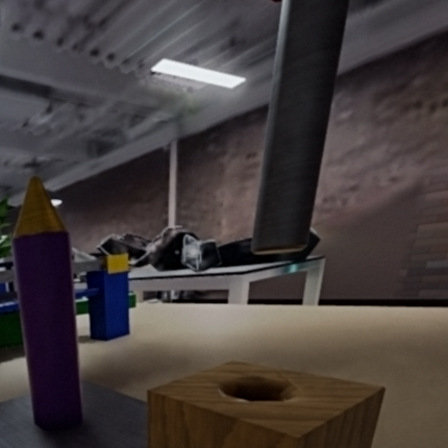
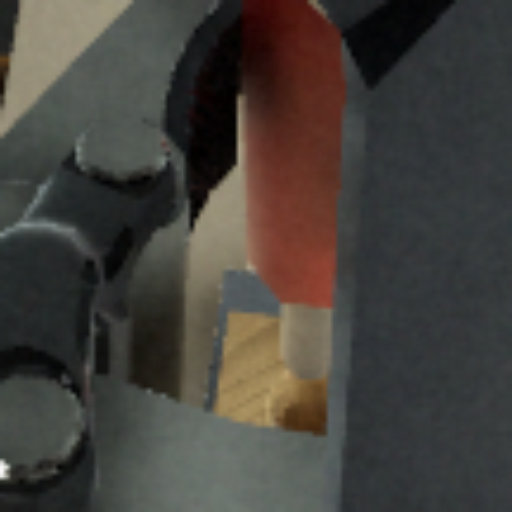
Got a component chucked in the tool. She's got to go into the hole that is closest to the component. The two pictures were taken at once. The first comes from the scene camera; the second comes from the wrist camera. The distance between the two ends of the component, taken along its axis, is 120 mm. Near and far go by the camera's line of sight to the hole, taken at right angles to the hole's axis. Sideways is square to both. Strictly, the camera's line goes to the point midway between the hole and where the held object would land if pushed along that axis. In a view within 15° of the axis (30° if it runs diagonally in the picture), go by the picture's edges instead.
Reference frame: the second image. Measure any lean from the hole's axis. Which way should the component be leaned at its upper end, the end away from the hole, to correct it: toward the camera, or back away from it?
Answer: Back away from it
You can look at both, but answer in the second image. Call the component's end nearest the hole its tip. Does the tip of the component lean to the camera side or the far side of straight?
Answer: It leans to the far side, by 5°.
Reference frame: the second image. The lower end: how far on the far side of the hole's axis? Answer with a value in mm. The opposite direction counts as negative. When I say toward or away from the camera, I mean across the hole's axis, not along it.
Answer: -2.8
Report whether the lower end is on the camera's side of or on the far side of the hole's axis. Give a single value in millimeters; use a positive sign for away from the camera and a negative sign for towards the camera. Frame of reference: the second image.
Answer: -2.8
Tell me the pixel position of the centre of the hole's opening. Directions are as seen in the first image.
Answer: (256,388)
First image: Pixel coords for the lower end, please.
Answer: (277,251)
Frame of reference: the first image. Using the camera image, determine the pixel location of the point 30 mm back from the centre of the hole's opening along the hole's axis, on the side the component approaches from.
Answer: (274,223)
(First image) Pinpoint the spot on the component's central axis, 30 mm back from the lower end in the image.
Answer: (308,41)
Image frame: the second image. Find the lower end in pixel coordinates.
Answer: (309,352)
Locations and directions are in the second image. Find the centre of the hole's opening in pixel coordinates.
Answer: (305,408)
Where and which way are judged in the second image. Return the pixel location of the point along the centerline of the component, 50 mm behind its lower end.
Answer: (315,209)
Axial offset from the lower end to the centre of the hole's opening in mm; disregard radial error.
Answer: 25.3 mm
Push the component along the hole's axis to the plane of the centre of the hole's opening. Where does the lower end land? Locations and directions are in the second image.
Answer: (307,426)
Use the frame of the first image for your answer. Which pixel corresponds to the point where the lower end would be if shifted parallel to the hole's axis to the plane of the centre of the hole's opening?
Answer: (261,384)
